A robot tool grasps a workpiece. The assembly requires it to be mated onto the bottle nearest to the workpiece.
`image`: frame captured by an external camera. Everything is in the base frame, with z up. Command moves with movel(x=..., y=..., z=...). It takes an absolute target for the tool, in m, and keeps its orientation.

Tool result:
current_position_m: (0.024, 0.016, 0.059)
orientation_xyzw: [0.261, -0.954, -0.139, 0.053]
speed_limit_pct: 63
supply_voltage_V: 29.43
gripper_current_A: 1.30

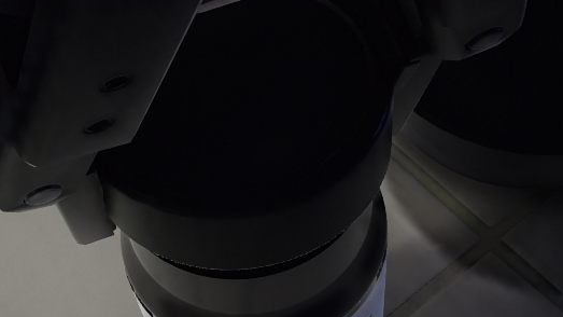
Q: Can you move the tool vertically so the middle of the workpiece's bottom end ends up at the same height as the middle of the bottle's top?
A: movel(x=0.024, y=0.016, z=0.055)
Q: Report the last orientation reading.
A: [0.261, -0.954, -0.139, 0.053]
